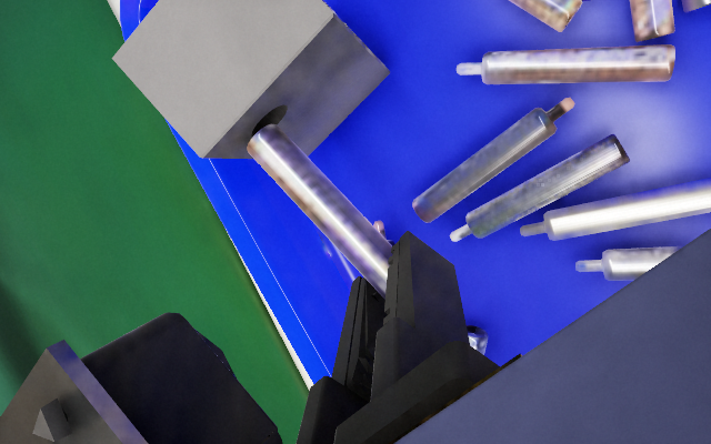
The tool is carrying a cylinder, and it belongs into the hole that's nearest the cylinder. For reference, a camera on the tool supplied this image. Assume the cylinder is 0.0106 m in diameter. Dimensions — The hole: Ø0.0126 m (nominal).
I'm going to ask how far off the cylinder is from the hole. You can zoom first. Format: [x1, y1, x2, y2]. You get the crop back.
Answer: [200, 70, 380, 250]
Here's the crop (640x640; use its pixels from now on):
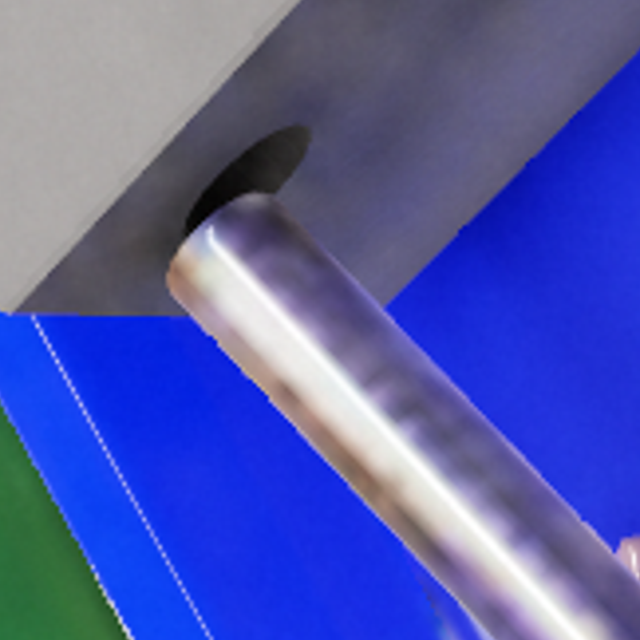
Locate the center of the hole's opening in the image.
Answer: (248, 184)
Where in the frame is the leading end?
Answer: (218, 240)
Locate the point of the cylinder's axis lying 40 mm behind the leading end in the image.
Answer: (583, 627)
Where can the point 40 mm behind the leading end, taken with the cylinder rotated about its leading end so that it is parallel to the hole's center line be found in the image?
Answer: (575, 635)
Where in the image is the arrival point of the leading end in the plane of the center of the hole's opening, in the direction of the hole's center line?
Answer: (194, 213)
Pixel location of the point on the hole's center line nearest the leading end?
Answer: (271, 210)
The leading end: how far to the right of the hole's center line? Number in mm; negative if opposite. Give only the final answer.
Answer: -4.5
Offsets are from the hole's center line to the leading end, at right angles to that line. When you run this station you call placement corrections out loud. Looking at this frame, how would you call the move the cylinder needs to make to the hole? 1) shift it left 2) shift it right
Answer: 2
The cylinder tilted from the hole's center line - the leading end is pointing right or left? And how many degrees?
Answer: left, 1°
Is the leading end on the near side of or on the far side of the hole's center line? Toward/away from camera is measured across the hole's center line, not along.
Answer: near side
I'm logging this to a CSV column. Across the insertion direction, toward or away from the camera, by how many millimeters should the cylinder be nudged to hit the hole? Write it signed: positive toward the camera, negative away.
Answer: -3.3
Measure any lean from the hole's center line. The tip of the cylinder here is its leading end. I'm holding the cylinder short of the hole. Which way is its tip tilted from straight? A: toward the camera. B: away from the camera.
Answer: B
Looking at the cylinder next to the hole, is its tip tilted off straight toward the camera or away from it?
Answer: Its tip is tilted off away from the camera.
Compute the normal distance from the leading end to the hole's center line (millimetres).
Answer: 5.6 mm
